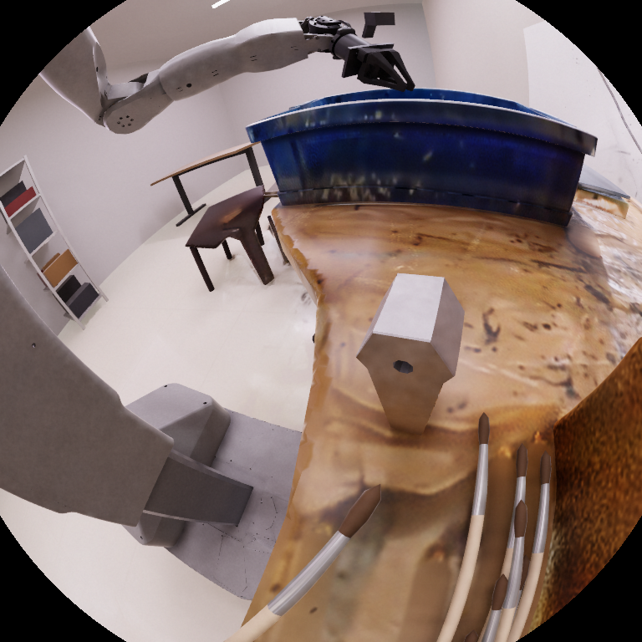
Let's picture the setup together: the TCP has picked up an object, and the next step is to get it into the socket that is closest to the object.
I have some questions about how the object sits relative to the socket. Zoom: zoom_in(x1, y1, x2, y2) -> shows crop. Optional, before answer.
zoom_in(260, 330, 520, 590)
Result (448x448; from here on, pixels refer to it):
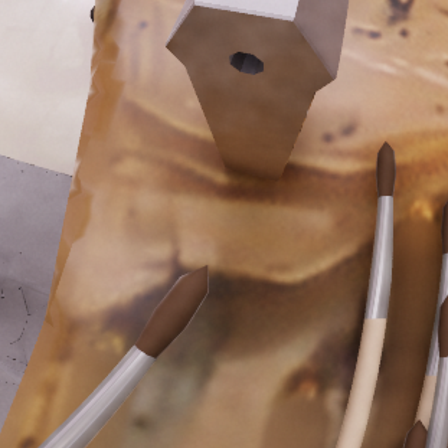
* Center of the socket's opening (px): (246, 63)
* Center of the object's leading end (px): (207, 264)
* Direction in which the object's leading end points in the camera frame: [0.56, -0.72, 0.41]
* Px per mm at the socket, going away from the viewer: 2.9
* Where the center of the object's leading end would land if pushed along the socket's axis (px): (270, 95)
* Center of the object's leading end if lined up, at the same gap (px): (173, 244)
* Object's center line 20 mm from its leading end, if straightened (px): (156, 370)
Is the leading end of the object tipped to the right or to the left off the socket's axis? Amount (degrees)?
9 deg right
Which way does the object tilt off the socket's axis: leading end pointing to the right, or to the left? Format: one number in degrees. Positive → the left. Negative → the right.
-9
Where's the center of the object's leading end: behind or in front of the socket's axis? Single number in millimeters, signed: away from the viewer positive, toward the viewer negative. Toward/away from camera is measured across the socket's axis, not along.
8.5
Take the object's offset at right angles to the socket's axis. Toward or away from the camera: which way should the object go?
Toward the camera
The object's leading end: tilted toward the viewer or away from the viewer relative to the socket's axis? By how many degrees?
6 deg toward
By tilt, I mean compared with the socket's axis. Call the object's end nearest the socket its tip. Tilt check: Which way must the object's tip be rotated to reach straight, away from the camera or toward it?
The tip must be rotated 6° away from the camera.
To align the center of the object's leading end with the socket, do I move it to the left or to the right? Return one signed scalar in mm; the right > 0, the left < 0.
-6.3
